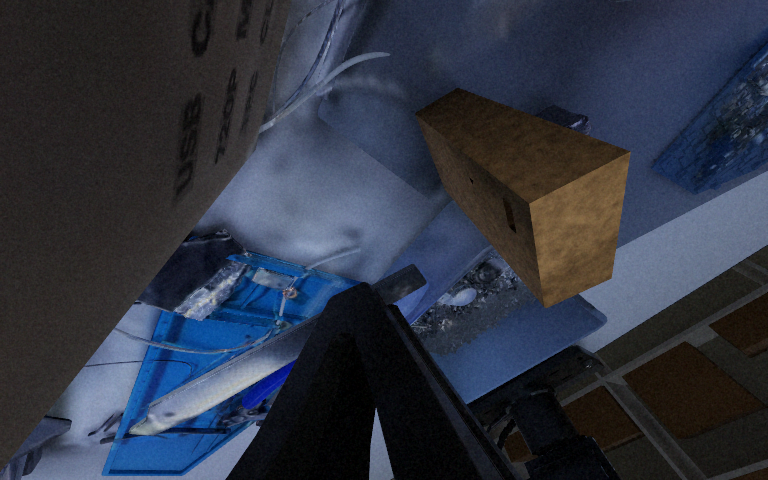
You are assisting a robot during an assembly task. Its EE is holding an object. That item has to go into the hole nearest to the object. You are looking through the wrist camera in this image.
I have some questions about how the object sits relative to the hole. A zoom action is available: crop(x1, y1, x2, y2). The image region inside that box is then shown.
crop(360, 130, 560, 330)
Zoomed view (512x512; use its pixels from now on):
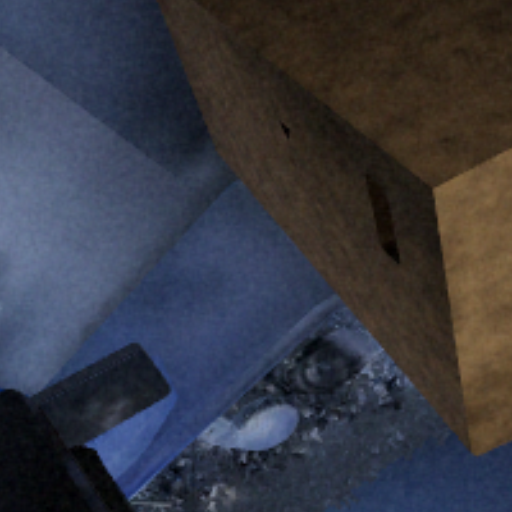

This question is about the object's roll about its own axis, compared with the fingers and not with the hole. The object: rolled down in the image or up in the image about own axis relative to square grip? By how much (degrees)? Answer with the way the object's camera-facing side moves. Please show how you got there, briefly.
Across its leading end, its midline runs from (154, 360) to (159, 372)
Square in the fingers, that would run from (154, 360) to (159, 372)
So it's rolled about 0°
Final answer: 0°

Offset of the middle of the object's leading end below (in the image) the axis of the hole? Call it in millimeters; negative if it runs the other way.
3.0

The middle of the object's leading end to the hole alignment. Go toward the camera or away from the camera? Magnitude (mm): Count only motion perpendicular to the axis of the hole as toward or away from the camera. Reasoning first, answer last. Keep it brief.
Leading end at (157, 366), hole at (383, 220)
Gap along the axis ≈ 30.6 mm
Pushed straight in, it lands at (408, 238)
Its miss has a component of 12.0 px toward the camera
Scale that way ≈ 2.91 px/mm
Offset = 12.0 / 2.91 = 4.1 mm
Final answer: 4.1 mm away

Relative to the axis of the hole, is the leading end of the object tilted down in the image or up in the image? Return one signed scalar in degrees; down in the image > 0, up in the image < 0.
-2

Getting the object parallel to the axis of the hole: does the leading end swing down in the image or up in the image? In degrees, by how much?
2° down

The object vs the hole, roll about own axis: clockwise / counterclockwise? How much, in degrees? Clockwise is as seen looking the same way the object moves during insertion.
1° counterclockwise

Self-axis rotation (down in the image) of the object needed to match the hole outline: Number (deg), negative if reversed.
1
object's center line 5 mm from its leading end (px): (119, 387)
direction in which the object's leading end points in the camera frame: [0.86, -0.50, -0.14]
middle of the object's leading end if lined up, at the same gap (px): (146, 342)
